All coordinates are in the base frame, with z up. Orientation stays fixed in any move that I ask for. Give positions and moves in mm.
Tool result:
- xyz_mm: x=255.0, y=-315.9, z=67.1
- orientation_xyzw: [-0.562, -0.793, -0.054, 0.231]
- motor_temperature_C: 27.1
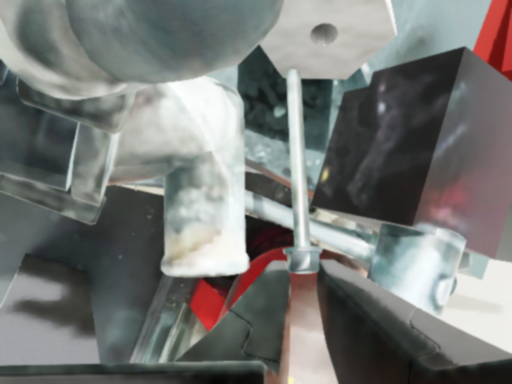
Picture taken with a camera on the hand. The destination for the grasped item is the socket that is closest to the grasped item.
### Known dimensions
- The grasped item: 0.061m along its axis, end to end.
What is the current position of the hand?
x=255.0, y=-315.9, z=67.1
